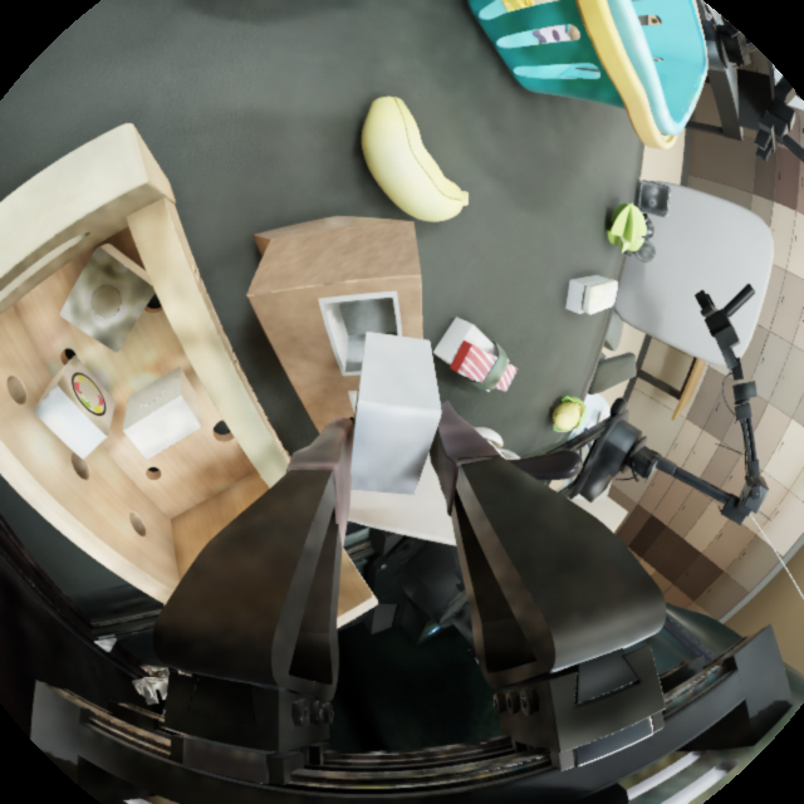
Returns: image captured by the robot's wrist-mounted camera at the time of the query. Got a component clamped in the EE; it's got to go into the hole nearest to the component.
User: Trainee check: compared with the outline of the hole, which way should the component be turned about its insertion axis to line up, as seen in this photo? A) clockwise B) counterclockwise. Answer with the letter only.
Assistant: B

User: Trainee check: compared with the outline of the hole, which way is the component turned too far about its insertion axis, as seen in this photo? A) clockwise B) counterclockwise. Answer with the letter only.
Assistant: A

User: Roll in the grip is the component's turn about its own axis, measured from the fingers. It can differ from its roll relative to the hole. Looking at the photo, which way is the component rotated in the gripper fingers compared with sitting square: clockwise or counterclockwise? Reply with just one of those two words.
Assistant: clockwise

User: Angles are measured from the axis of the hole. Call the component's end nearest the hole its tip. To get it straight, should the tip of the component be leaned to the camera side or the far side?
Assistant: Lean it 17° to the camera side.

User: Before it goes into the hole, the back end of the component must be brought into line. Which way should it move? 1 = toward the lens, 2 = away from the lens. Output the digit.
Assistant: 2

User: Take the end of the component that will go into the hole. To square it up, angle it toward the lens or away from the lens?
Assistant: Toward the lens

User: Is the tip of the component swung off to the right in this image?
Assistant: Yes.

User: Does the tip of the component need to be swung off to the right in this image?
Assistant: No.

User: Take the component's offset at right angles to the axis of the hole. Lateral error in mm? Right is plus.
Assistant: 9 mm

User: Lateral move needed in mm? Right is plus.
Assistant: -9 mm

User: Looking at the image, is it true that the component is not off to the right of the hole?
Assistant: No
